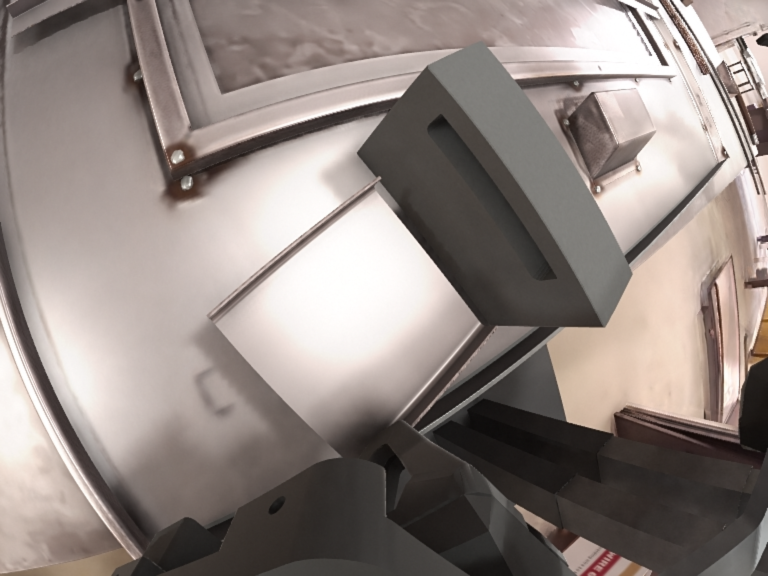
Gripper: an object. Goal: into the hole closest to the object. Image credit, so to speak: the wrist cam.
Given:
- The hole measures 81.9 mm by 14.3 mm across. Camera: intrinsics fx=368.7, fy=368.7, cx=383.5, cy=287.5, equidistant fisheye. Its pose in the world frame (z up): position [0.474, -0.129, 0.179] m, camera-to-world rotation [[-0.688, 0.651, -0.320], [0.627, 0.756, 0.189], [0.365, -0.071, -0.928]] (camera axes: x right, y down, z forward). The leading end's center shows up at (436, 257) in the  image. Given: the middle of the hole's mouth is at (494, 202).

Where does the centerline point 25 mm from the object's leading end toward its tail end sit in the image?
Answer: (394, 297)
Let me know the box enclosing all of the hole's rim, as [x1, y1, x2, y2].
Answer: [423, 113, 557, 281]
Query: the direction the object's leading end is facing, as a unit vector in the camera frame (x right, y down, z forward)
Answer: [0.68, -0.64, 0.36]
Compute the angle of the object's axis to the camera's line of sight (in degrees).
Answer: 60
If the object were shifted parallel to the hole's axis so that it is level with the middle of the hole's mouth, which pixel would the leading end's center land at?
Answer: (476, 217)
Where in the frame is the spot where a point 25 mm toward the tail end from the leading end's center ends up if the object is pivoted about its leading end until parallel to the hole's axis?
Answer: (394, 297)
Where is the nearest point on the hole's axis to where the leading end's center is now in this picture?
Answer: (452, 244)
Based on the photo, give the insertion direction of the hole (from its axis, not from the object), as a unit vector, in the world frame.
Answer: [-1.00, 0.00, 0.00]
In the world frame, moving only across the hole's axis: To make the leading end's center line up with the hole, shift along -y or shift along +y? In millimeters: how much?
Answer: 2.9 mm -y
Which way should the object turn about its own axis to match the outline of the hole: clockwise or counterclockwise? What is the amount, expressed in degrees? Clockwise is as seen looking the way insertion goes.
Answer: 2° clockwise
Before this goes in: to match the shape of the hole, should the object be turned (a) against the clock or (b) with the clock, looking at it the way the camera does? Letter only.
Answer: b
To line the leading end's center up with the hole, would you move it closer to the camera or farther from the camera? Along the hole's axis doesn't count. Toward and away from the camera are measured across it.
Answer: closer
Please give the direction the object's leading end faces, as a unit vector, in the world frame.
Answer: [-1.00, 0.01, -0.04]
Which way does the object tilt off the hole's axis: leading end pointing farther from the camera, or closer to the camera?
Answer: farther
